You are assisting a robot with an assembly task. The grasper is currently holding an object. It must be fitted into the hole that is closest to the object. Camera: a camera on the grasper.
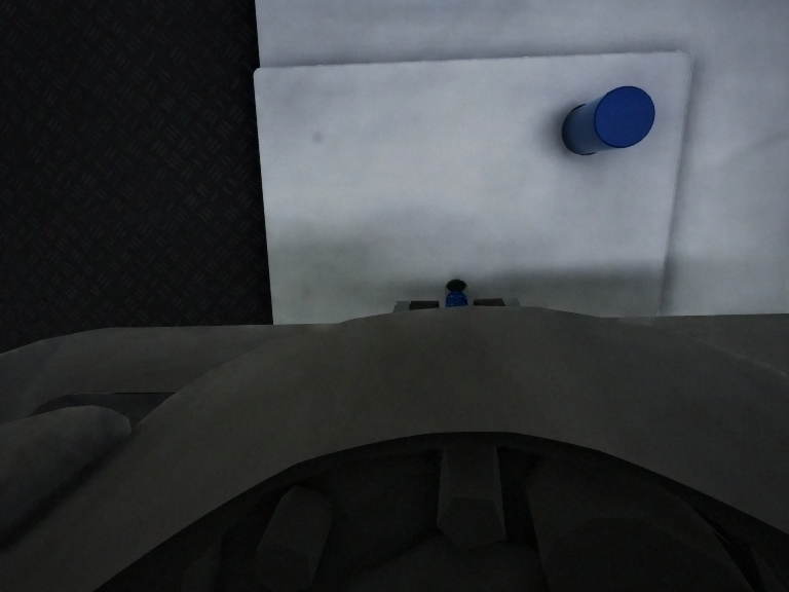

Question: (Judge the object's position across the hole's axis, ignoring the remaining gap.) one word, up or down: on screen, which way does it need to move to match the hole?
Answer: up
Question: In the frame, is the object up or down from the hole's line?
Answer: It's down from the line in the frame.
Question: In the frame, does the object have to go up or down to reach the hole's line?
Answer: It has to go up in the frame.
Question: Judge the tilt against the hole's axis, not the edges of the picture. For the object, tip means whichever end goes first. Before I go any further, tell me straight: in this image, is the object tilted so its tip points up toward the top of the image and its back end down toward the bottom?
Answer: Yes
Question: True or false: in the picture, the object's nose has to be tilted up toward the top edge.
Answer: False
